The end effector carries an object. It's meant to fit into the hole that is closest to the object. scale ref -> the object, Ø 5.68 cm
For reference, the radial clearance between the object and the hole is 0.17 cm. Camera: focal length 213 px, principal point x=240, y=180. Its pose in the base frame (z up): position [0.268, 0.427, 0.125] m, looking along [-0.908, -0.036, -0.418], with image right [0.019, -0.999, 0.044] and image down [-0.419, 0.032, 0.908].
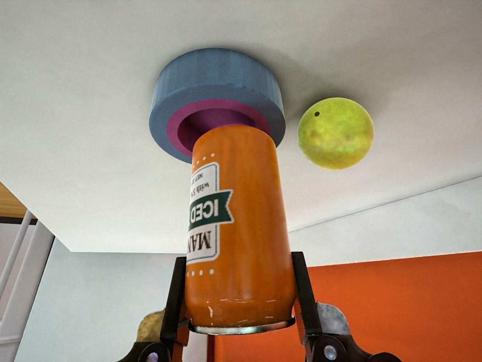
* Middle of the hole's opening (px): x=219, y=137
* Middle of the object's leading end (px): x=234, y=146
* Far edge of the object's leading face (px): x=233, y=163
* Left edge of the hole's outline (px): x=178, y=138
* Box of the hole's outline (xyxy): [177, 108, 259, 158]
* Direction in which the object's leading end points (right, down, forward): [-0.05, -0.90, 0.43]
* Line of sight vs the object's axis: 55 deg
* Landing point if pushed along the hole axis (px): x=233, y=133
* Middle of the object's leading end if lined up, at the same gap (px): x=219, y=149
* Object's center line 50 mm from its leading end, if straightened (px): x=237, y=215
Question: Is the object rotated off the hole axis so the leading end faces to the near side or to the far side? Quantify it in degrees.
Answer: Far side, 1 deg
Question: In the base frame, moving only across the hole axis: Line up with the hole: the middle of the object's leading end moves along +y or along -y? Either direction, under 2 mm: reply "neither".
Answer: +y
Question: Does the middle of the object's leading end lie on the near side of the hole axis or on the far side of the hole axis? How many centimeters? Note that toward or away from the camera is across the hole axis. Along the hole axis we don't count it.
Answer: Near side, 0.44 cm
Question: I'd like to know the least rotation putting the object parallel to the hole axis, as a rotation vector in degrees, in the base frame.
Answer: [0, -1, 0]
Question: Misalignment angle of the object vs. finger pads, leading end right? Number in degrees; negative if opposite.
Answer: 0
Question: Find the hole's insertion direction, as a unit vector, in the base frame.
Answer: [0.00, 0.00, -1.00]
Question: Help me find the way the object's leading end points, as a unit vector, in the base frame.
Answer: [-0.02, 0.00, -1.00]
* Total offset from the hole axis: 1.15 cm
